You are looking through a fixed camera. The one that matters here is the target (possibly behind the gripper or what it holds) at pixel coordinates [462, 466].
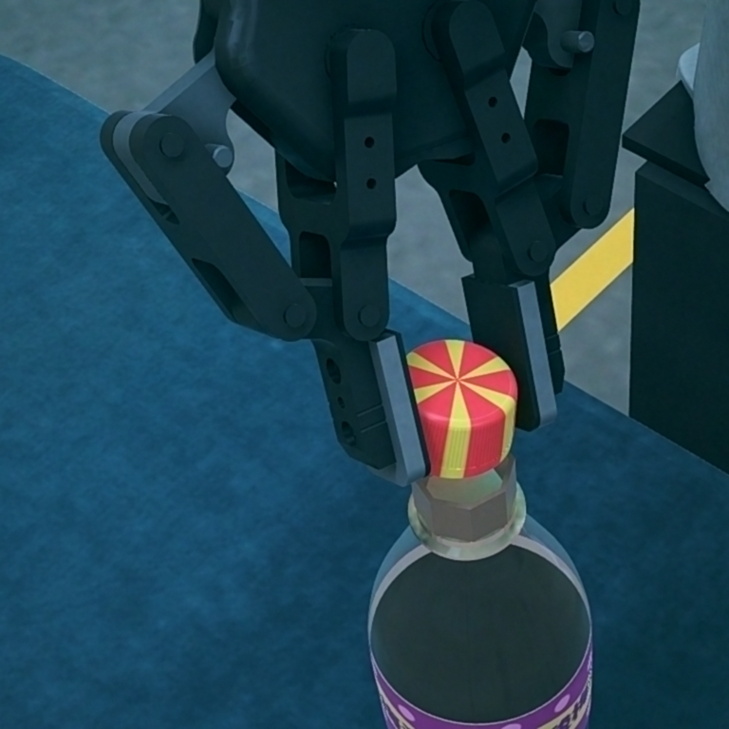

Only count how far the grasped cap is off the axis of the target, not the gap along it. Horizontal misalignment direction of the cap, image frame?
left

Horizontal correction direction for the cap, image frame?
right

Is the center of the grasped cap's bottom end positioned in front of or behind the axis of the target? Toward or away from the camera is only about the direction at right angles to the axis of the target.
behind

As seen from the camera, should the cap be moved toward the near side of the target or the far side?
near

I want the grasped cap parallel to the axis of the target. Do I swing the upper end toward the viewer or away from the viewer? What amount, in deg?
5° toward

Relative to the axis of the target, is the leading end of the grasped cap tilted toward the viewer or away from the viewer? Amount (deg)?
5° toward

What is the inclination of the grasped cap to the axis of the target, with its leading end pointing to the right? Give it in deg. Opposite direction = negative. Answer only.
-11

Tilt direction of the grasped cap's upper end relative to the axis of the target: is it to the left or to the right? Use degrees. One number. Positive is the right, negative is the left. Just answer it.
11
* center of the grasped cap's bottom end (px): [448, 430]
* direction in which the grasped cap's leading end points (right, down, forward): [-0.09, 0.70, 0.71]
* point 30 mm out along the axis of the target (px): [454, 392]
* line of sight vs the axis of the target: 35°
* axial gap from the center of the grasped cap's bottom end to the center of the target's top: 0.0083 m
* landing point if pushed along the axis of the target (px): [450, 449]
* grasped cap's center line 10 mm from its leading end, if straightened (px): [445, 405]
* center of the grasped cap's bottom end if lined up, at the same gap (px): [460, 446]
